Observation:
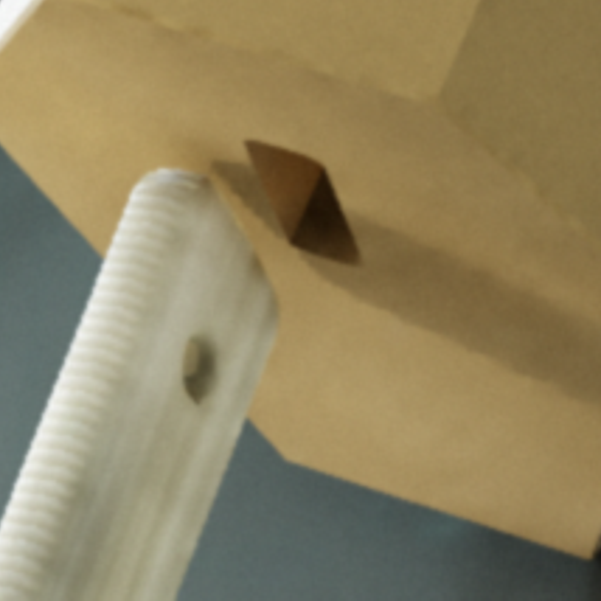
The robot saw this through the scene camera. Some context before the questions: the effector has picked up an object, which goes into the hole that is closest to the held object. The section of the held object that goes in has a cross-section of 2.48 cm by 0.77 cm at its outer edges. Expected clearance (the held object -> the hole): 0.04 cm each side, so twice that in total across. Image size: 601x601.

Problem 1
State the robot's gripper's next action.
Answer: Swing the object's tail end 13° further from the camera, pivoting on its leading end. Turn it 13° clockwise, as seen from its tail end. Move the object 6.6 mm to the right and 6.4 mm nearer to the camera. Then push it straight in.
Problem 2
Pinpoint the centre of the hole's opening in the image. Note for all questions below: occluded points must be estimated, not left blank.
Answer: [305, 205]
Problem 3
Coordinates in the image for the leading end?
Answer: [220, 229]
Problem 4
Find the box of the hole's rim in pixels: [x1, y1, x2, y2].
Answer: [240, 135, 367, 271]
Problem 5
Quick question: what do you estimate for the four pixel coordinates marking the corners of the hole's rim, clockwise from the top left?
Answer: [240, 135], [321, 159], [367, 271], [290, 247]
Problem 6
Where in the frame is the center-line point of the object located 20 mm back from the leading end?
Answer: [151, 394]
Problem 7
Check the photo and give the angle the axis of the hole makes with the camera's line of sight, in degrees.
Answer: 70
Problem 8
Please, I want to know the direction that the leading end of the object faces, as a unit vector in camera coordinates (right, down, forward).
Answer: [0.31, -0.77, 0.56]
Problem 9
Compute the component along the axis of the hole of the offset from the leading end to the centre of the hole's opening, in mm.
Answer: 3.7
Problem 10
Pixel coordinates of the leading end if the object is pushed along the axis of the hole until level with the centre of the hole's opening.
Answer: [235, 197]
